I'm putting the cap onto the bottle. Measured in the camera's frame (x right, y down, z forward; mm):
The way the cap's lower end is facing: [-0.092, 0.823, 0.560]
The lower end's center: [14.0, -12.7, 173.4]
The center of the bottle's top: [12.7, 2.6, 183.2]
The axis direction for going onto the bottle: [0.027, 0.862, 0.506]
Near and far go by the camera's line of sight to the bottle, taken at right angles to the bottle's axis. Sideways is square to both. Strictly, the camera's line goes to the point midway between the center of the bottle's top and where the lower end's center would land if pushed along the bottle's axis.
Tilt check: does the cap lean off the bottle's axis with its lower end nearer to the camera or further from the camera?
further

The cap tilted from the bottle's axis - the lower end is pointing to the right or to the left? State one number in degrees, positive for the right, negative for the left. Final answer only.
-7

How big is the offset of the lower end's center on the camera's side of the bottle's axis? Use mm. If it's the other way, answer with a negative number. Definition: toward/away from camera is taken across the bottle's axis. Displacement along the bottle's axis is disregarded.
0.6

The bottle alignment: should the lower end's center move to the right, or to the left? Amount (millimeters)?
left, 1.8 mm
